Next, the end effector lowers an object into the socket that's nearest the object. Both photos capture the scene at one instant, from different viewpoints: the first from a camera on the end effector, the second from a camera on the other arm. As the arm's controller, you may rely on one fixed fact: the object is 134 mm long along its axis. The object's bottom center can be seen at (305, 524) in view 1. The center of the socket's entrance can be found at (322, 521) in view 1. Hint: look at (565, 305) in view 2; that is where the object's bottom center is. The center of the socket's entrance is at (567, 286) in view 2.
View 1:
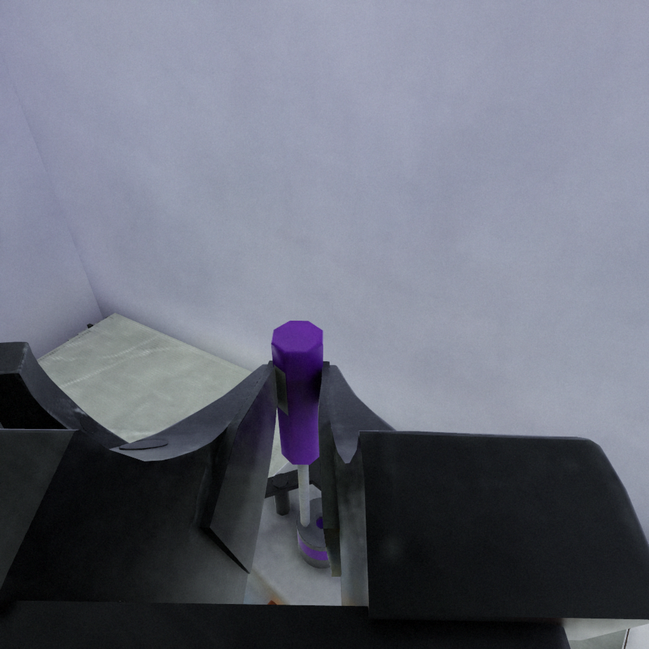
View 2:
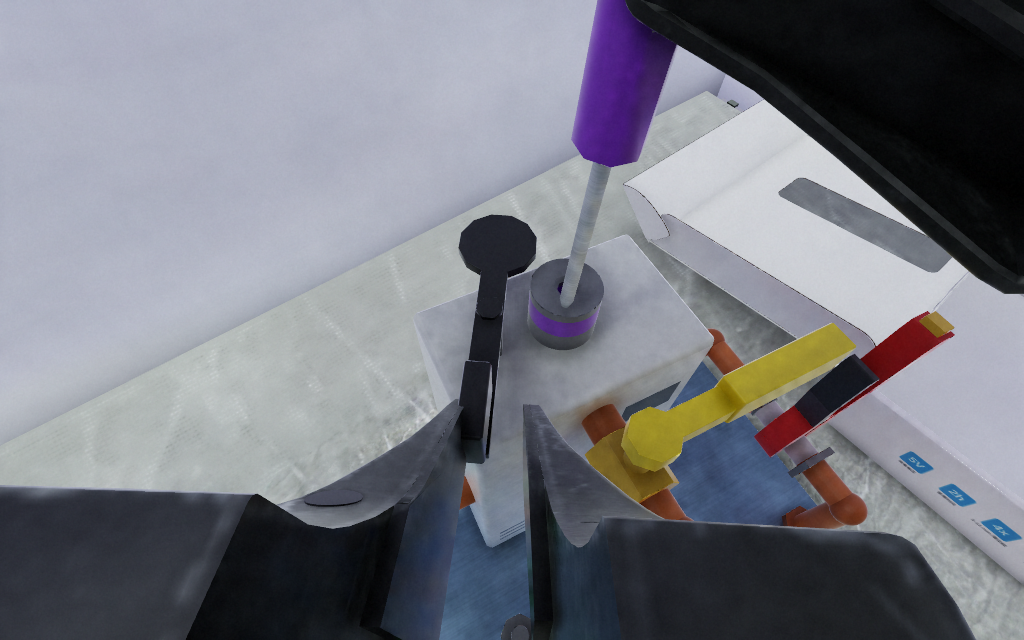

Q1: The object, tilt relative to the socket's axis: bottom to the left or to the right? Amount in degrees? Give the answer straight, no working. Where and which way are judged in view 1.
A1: 0 degrees
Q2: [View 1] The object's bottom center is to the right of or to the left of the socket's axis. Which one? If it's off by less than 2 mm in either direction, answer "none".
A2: Left
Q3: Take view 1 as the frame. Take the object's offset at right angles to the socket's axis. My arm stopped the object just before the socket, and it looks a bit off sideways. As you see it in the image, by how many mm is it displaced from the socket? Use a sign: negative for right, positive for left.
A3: +9.3 mm
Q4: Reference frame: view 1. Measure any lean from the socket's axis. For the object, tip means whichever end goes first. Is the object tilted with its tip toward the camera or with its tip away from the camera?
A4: It's tilted 3° with its tip away from the camera.
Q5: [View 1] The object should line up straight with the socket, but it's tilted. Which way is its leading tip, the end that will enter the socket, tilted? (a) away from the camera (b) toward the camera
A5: a
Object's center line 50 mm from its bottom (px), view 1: (303, 473)
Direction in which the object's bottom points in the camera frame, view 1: [-0.01, 0.78, 0.63]
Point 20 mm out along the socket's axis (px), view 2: (573, 250)
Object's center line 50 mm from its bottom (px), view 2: (591, 204)
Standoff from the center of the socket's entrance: 0.9 mm
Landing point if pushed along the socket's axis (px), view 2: (564, 306)
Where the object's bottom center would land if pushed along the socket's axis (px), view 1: (305, 525)
